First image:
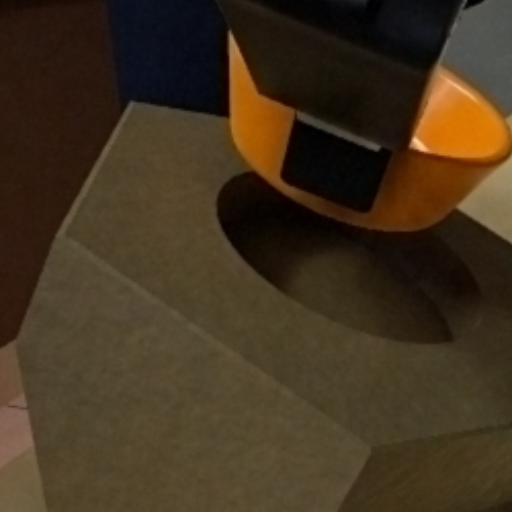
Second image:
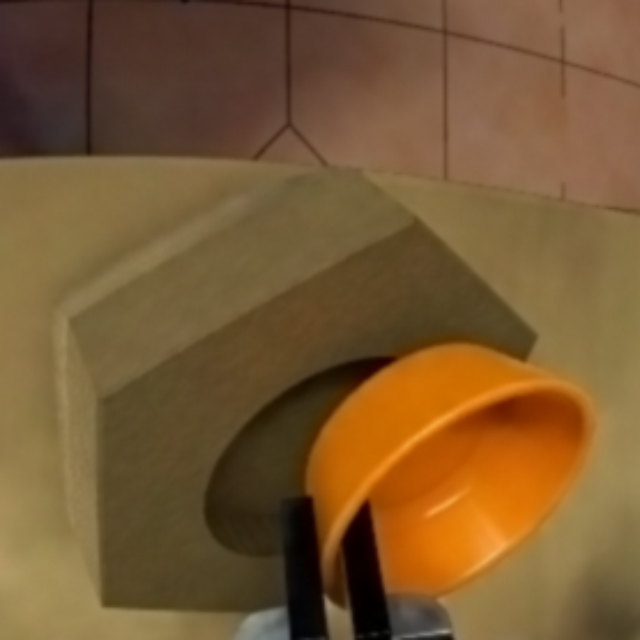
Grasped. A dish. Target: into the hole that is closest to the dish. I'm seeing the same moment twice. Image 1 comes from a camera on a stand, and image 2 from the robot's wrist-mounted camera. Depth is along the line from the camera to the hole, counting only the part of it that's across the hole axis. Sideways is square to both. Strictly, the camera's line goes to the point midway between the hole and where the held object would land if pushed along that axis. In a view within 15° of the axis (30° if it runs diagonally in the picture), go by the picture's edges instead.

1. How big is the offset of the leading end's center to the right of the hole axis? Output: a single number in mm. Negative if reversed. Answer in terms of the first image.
-13.1

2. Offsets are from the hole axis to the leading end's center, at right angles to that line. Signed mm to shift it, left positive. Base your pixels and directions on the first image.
-13.1 mm

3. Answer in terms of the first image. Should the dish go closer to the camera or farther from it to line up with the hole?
Closer

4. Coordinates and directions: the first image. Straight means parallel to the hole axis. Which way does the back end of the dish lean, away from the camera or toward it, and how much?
Toward the camera, 3 degrees.

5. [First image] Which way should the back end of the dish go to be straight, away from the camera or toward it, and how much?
Away from the camera, 3 degrees.

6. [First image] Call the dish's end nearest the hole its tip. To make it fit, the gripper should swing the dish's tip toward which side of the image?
Left

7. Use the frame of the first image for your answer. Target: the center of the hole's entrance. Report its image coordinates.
[357, 248]

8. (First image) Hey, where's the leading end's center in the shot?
[341, 168]

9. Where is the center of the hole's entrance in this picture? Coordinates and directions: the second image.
[329, 467]

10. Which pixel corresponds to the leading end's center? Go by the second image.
[410, 436]

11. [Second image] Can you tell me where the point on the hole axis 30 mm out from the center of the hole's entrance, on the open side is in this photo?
[389, 549]

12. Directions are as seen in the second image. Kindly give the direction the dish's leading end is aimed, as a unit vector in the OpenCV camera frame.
[-0.49, -0.67, 0.56]

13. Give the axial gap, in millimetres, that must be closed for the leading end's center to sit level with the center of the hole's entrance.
10.6 mm

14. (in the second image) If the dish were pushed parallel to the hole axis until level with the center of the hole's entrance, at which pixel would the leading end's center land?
[387, 410]

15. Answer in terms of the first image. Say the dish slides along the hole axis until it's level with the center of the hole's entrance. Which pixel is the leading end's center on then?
[325, 201]
